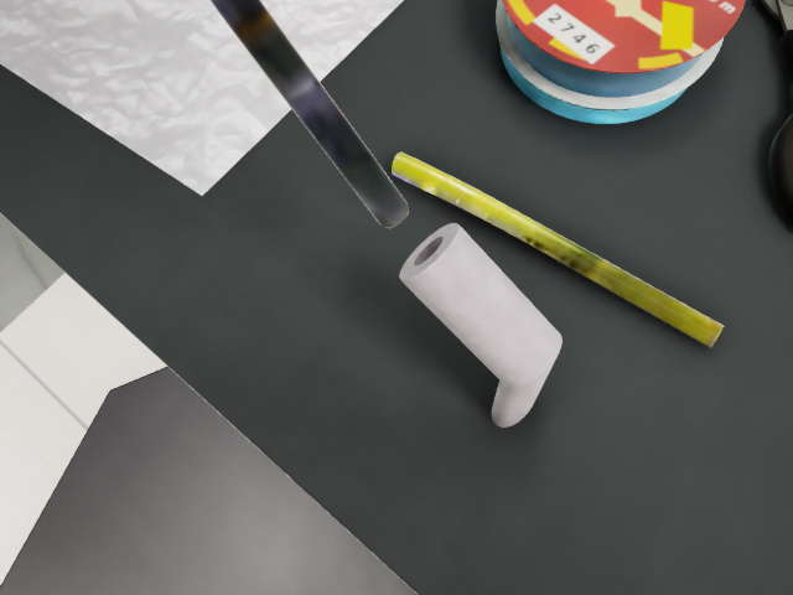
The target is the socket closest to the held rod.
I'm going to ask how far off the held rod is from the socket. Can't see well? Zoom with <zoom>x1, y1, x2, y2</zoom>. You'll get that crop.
<zoom>350, 130, 550, 330</zoom>
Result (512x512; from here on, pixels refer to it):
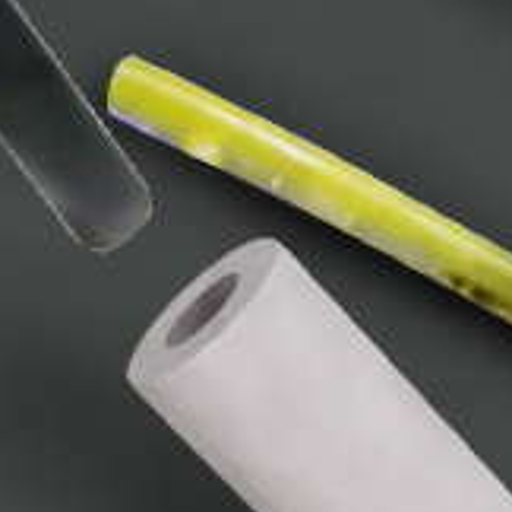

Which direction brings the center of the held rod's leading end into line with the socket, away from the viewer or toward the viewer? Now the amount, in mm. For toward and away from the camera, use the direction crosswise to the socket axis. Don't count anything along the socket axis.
0.7 mm away

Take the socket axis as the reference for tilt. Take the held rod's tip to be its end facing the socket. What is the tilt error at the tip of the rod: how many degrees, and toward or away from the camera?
8° away from the camera

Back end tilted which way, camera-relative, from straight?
Toward the camera.

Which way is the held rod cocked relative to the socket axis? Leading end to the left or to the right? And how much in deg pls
7° left

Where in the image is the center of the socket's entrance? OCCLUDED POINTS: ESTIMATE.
(201, 310)

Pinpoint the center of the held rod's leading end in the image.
(124, 230)

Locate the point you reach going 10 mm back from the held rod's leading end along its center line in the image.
(58, 140)

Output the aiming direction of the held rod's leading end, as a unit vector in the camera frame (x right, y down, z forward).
[0.56, 0.71, 0.43]

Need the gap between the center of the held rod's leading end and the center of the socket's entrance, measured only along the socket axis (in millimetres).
10.3

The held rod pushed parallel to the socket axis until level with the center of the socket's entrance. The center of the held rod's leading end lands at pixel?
(202, 312)
